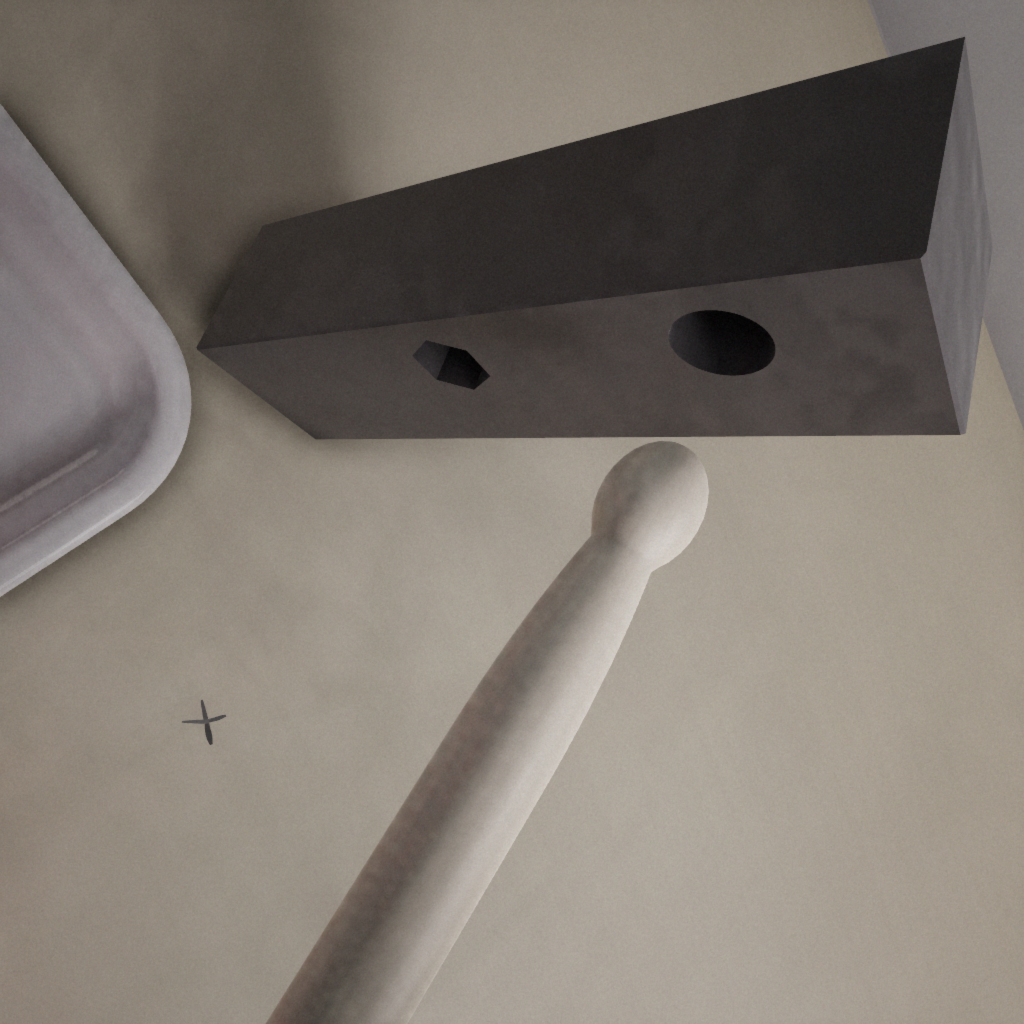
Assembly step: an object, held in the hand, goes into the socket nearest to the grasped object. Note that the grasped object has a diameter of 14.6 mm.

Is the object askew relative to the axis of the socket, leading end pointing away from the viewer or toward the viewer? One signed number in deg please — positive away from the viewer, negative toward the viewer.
-4.3
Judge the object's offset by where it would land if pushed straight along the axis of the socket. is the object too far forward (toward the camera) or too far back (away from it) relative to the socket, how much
too far back, 2 mm
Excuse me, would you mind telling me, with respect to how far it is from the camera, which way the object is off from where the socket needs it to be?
Too far from the camera
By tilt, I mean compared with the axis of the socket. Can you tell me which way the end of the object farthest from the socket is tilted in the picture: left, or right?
Left
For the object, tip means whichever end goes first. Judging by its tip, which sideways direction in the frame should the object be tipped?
Left
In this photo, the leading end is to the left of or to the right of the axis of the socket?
left
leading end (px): (684, 449)
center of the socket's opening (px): (720, 344)
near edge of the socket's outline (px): (729, 312)
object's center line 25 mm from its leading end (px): (593, 598)
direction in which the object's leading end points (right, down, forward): [0.53, -0.82, 0.22]
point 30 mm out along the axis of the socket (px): (669, 529)
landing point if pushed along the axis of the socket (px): (711, 352)
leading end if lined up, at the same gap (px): (693, 442)
